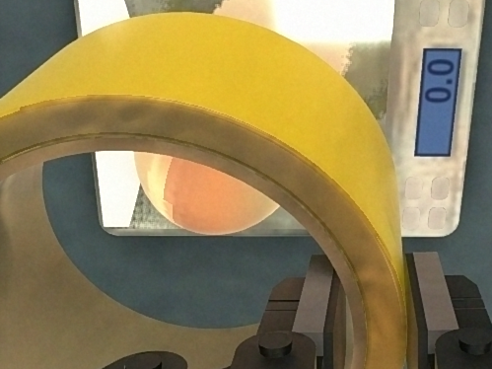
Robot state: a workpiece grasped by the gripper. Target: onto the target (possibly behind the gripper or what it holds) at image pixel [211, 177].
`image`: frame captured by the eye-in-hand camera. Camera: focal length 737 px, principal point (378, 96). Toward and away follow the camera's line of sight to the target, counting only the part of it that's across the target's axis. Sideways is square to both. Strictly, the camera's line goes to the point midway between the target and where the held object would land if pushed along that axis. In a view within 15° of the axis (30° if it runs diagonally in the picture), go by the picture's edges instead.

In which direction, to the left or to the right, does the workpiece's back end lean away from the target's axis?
Left

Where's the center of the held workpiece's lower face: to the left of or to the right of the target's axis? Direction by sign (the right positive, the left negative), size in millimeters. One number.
-0.3

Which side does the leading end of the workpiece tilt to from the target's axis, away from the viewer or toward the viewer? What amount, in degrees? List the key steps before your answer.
If it were straight, the workpiece would be seen about 34° from end-on
It's seen about 33° from end-on
Its back end leans 34 - 33 = 1° toward the viewer, so its leading end points away from the viewer
=> 1 degree away

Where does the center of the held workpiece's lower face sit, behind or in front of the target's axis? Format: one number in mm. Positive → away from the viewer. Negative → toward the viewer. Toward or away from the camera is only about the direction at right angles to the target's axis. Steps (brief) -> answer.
Leading end at (201, 202), target at (211, 177)
Gap along the axis ≈ 3.7 mm
Pushed straight on, it lands at (204, 194)
Its miss has a component of 18.0 px away from the viewer
Scale that way ≈ 3.28 px/mm
Offset = 18.0 / 3.28 = 5.5 mm
=> 5.5

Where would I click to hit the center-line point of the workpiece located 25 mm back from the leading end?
(178, 258)

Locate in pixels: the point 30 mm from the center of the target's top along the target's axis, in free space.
(188, 245)

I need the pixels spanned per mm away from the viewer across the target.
3.3

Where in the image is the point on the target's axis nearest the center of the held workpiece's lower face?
(208, 185)

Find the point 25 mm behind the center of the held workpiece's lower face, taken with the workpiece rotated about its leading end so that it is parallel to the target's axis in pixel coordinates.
(181, 261)
